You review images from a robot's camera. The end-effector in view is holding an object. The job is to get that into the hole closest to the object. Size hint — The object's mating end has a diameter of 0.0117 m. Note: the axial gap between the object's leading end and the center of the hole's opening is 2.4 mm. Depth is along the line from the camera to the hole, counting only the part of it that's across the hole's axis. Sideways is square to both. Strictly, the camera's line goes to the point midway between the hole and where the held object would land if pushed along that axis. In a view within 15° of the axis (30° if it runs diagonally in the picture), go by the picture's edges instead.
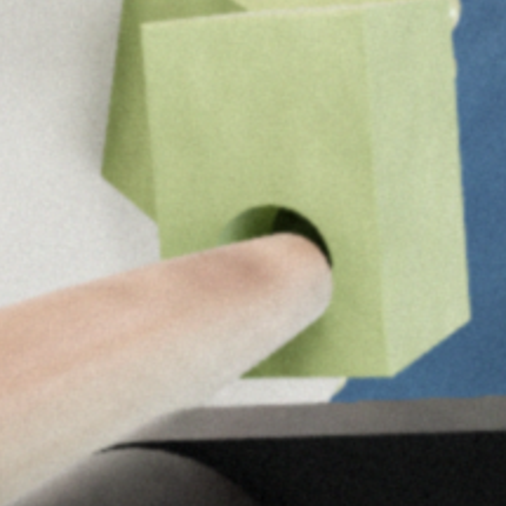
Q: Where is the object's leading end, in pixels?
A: [295, 277]
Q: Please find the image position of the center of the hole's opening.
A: [271, 267]
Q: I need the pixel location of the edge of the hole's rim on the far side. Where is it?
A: [219, 293]
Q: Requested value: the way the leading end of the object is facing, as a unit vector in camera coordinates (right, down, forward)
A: [0.41, -0.19, 0.89]
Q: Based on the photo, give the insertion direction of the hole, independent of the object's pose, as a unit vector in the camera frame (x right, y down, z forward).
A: [0.31, -0.16, 0.94]
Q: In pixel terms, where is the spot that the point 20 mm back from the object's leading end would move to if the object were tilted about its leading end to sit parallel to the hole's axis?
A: [223, 313]
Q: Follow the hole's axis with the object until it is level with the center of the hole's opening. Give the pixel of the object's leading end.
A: [302, 273]
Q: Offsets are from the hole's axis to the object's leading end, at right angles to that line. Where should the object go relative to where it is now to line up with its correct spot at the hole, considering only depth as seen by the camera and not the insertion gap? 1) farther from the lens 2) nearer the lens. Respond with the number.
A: 1
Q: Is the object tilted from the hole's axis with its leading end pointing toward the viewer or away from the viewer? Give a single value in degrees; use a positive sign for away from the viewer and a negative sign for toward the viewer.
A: -6.5
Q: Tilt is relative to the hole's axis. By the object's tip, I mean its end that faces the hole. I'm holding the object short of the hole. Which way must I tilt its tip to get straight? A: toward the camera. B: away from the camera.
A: B
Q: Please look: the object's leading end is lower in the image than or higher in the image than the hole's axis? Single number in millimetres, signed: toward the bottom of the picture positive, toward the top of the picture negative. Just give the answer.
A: 1.9
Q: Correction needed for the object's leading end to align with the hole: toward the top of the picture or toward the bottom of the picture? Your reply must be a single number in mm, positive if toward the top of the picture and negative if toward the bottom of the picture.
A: 1.9
